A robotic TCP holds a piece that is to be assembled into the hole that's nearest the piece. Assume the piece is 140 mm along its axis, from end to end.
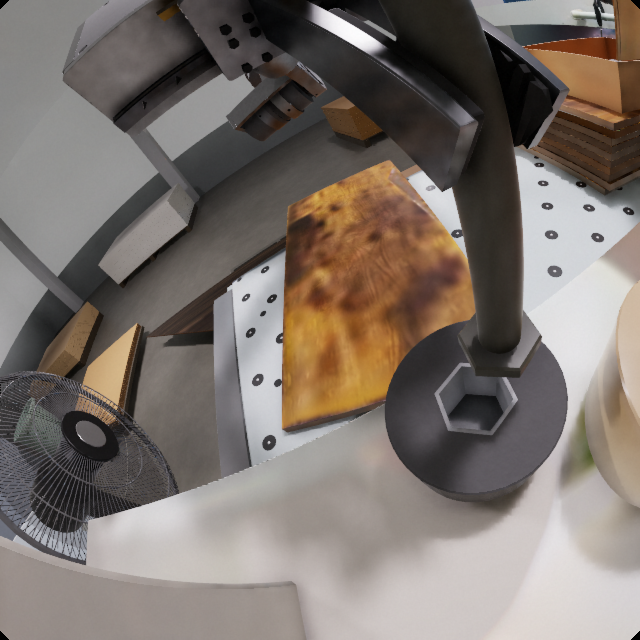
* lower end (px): (499, 344)
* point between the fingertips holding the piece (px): (505, 134)
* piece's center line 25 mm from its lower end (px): (498, 303)
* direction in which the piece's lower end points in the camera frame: [0.46, 0.60, 0.65]
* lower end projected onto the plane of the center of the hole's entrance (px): (498, 375)
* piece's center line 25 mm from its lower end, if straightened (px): (499, 304)

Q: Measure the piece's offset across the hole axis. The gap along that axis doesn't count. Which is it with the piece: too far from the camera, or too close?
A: Too far from the camera, 10 mm.

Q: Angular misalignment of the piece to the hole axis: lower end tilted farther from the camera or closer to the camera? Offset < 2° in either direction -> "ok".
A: ok

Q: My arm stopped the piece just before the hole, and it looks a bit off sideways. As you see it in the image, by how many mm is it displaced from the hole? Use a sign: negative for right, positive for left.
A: -11 mm

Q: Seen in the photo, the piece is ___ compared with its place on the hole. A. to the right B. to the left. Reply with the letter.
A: A
